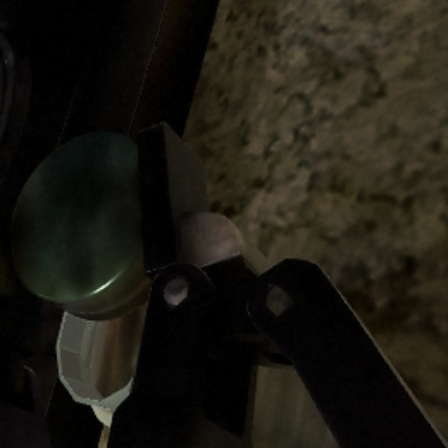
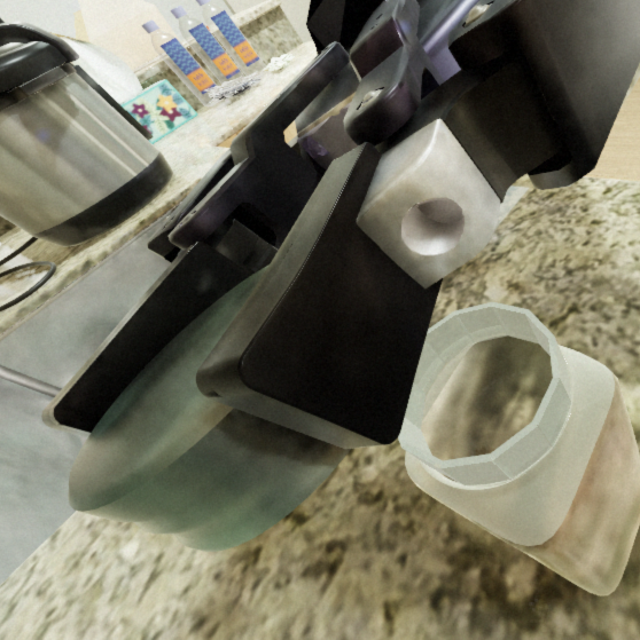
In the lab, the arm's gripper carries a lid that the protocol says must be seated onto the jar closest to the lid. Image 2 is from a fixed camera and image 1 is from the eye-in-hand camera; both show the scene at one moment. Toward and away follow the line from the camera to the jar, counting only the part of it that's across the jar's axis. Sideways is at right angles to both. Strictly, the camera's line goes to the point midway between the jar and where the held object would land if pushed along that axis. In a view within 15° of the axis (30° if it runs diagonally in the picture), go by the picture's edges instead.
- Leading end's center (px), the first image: (110, 234)
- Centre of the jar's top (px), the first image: (102, 333)
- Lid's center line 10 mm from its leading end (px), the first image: (88, 220)
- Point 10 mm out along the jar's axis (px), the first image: (77, 323)
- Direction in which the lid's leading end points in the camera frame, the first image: [0.54, 0.43, 0.72]
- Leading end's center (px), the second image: (295, 403)
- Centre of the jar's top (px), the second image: (470, 374)
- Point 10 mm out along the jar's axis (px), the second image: (450, 348)
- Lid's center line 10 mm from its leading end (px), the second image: (244, 371)
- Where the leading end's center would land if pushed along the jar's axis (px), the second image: (360, 442)
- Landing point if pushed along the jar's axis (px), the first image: (157, 257)
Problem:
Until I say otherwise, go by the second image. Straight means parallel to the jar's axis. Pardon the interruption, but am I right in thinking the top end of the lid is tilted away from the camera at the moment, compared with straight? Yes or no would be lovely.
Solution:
Yes
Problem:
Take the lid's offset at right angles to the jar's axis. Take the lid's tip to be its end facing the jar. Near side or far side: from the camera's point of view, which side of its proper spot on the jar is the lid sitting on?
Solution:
Far side
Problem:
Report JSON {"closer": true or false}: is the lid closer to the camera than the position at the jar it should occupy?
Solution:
{"closer": false}
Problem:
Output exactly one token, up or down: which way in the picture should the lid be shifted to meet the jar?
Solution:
up
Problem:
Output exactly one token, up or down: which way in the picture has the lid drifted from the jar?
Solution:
down
